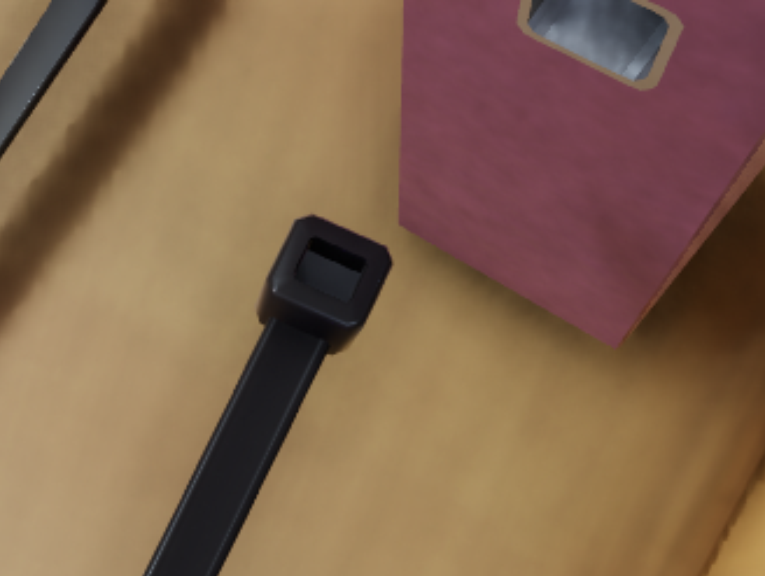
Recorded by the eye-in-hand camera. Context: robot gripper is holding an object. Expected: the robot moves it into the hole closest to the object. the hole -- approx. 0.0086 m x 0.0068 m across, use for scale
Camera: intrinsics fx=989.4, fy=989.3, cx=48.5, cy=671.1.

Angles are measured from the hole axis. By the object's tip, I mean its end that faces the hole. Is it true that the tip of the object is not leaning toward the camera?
Yes
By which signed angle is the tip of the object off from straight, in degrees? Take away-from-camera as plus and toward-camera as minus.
+6°
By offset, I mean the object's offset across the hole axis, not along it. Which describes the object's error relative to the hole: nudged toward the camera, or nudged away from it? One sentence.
It's nudged away from the camera.
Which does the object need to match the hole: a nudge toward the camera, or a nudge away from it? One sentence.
It needs a nudge toward the camera.
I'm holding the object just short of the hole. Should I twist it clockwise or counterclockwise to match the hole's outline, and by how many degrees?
Counterclockwise, 13 degrees.
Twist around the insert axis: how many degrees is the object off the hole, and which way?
13°, clockwise
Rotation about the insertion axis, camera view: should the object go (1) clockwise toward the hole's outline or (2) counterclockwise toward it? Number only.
2
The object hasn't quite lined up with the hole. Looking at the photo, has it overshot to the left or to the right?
It has overshot to the left.
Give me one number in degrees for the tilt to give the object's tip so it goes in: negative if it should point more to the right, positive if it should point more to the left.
-8°
